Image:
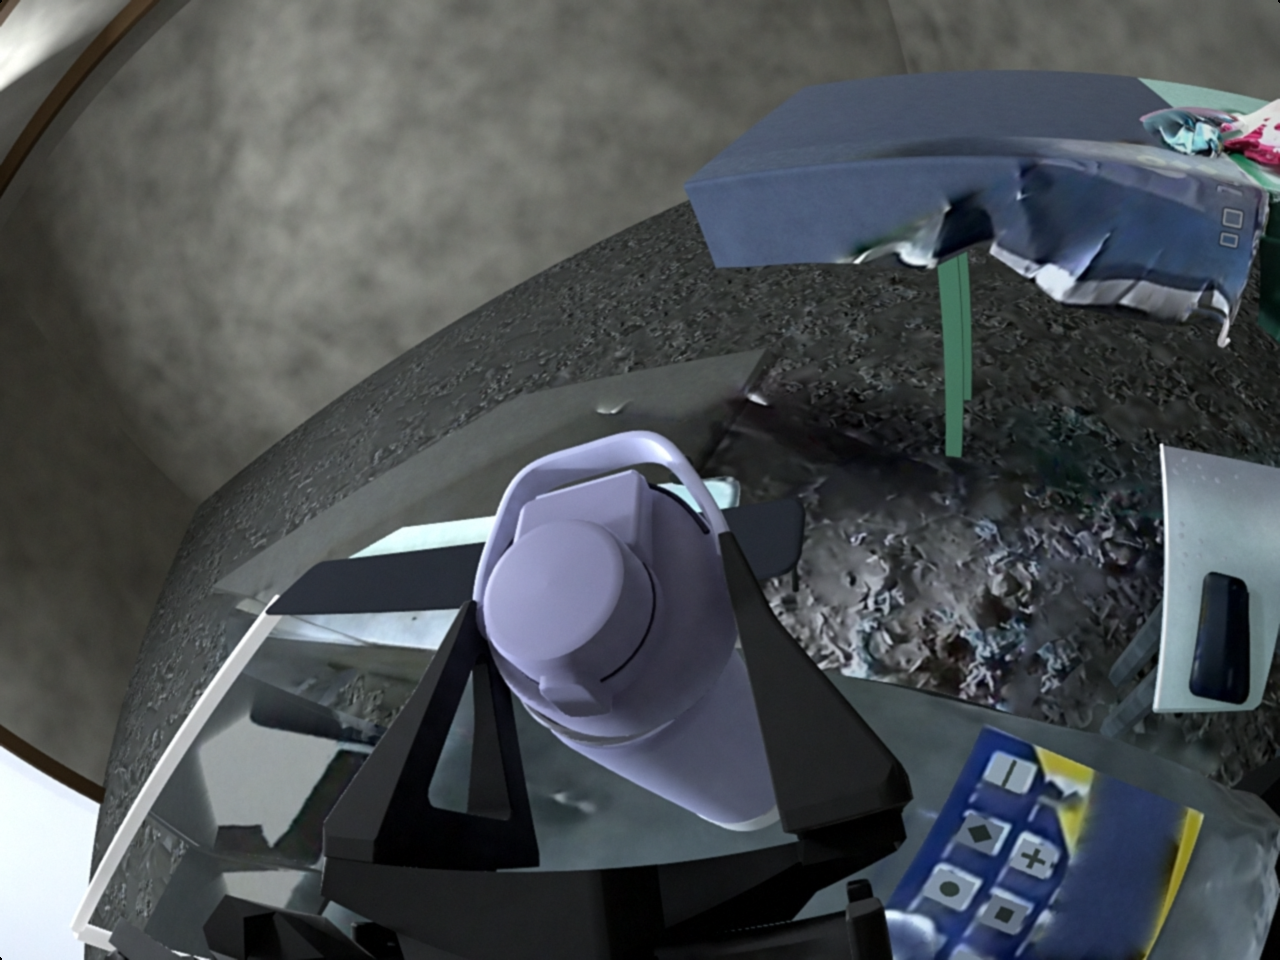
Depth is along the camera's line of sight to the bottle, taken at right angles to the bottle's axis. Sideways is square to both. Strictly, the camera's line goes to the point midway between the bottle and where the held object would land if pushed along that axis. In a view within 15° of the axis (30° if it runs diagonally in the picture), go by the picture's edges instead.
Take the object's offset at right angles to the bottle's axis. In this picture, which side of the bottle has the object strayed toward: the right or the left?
It has strayed toward the right.
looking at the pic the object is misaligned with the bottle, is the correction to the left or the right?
to the left
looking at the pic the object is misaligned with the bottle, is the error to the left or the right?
to the right
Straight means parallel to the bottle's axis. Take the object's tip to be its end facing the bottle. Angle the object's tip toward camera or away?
toward
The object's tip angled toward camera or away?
away
